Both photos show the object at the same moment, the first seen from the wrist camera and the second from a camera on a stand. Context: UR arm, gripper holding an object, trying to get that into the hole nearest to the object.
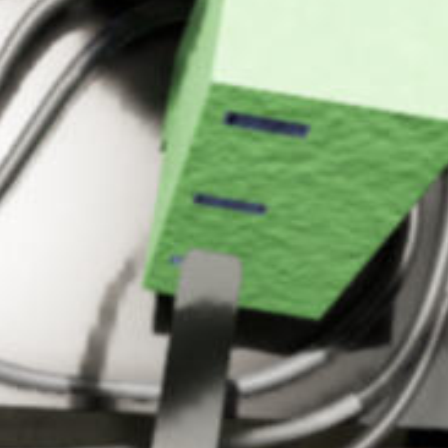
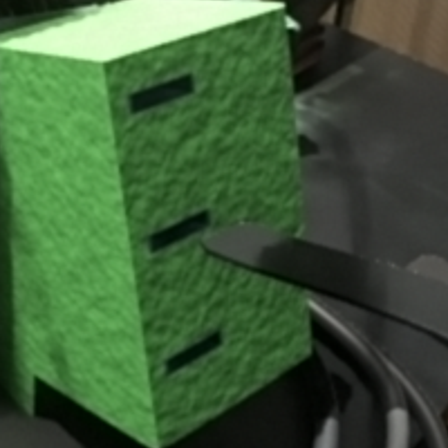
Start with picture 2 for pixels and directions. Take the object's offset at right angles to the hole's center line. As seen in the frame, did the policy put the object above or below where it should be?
Above
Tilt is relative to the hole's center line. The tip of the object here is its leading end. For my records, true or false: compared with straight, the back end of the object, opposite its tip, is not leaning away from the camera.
False
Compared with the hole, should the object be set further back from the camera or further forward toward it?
Further back
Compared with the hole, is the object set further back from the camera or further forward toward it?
Further forward
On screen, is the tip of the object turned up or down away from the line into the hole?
up
